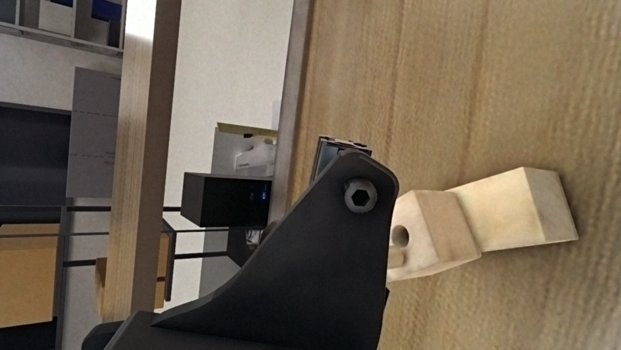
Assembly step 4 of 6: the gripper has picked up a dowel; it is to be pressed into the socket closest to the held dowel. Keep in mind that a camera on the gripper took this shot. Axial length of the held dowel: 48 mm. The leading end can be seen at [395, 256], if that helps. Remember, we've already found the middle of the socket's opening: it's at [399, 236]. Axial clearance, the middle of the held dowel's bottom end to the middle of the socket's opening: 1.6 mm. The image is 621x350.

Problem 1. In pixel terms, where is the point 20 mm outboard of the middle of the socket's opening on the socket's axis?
[363, 238]

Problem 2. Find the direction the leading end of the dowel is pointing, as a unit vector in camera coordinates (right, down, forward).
[0.83, 0.04, 0.56]

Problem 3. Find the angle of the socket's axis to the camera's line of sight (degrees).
42°

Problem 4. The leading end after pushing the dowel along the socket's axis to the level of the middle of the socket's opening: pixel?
[398, 256]

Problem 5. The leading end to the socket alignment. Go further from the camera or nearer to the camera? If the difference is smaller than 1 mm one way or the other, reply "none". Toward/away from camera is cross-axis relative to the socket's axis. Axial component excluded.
nearer

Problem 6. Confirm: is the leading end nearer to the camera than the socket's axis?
no

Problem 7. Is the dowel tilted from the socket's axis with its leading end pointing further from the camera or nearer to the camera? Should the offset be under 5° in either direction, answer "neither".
neither
